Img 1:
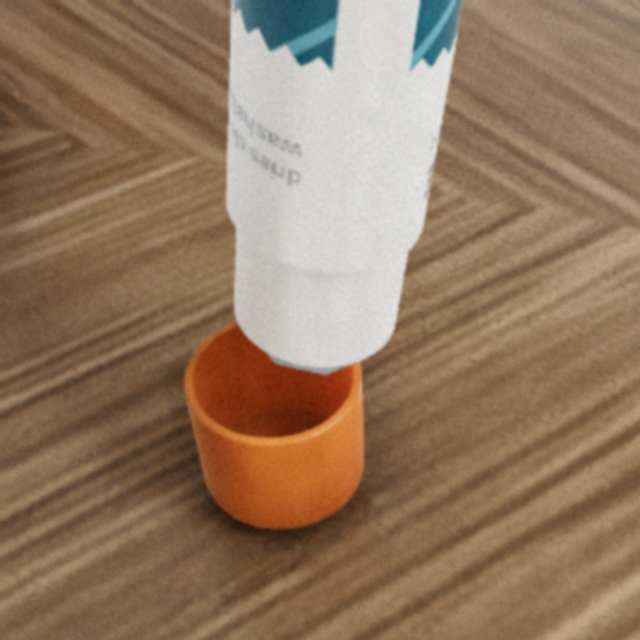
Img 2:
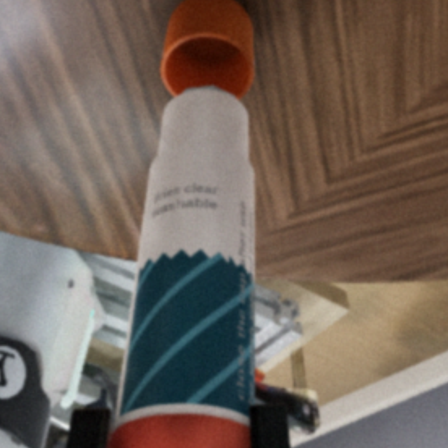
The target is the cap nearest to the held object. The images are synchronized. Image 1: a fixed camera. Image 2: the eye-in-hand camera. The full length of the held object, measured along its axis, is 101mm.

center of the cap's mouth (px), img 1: [273, 376]
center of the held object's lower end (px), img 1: [314, 328]
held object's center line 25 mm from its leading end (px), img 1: [328, 196]
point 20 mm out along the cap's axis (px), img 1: [262, 282]
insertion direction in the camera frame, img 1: [-0.11, 0.61, 0.78]
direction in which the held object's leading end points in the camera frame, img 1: [-0.23, 0.64, 0.73]
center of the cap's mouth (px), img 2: [207, 72]
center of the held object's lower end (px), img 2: [206, 109]
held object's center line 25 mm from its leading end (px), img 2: [201, 181]
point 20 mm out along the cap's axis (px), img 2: [204, 117]
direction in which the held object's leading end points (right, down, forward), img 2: [-0.02, -0.72, 0.69]
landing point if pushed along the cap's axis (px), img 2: [207, 92]
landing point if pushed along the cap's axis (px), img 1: [317, 362]
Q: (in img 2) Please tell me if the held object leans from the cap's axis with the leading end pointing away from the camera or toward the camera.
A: toward
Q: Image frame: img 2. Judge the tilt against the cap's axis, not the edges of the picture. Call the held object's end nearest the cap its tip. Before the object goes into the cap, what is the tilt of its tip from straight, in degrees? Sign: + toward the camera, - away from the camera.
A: +8°
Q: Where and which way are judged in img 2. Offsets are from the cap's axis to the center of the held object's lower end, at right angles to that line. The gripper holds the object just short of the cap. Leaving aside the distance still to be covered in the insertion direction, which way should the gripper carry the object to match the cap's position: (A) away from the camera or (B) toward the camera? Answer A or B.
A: B
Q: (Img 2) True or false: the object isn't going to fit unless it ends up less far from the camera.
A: True
